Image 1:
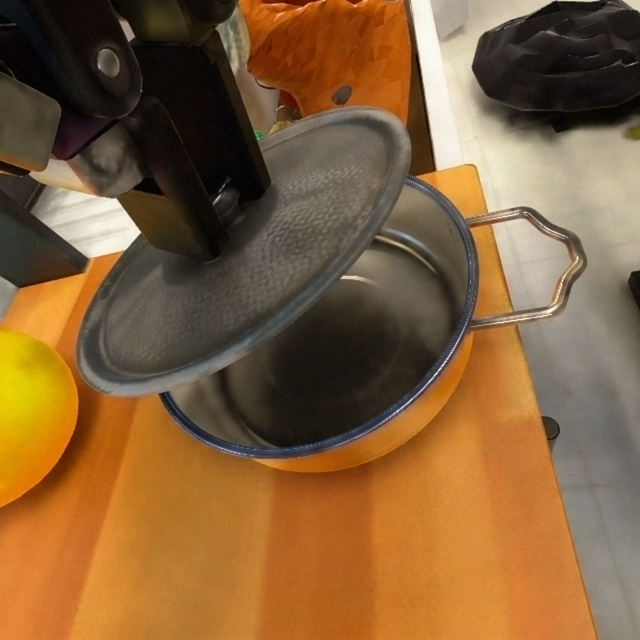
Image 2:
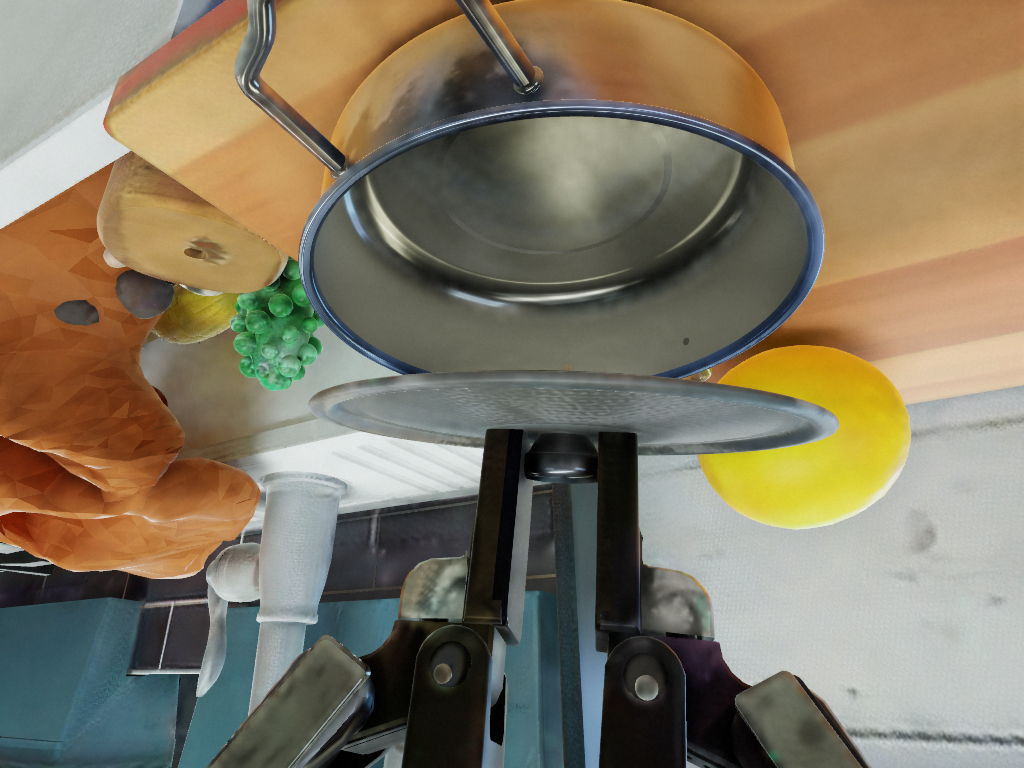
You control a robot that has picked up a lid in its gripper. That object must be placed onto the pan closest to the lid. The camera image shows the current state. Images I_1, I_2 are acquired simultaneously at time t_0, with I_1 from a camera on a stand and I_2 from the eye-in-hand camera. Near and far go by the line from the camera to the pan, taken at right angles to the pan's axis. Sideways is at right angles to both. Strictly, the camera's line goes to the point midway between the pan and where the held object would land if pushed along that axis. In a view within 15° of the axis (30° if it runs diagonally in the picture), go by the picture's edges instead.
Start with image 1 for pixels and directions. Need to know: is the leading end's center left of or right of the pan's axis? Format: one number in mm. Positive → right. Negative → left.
-6.5
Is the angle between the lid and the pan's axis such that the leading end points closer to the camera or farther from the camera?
closer
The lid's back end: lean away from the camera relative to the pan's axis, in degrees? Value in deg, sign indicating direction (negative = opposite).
+13
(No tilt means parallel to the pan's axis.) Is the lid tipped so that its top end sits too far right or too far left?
left
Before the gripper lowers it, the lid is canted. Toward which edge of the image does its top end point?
Left
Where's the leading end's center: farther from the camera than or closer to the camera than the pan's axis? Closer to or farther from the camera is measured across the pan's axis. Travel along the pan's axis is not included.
farther
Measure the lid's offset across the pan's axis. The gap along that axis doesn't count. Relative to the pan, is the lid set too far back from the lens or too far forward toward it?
Too far back from the lens, 8.1 mm.
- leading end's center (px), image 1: (231, 233)
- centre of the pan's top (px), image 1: (295, 283)
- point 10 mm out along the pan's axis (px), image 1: (281, 261)
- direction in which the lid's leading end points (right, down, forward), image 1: [0.49, 0.61, 0.62]
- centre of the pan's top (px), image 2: (555, 304)
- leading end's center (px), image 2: (564, 418)
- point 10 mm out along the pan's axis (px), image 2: (556, 348)
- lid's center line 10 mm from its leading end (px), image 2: (563, 467)
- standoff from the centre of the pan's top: 20.5 mm
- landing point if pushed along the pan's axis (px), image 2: (561, 329)
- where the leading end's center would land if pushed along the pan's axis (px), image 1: (266, 279)
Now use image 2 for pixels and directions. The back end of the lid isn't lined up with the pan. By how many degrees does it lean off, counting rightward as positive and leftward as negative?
-4°
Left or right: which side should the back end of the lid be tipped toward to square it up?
Right
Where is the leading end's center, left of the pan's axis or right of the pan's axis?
right
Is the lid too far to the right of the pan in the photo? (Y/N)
Y
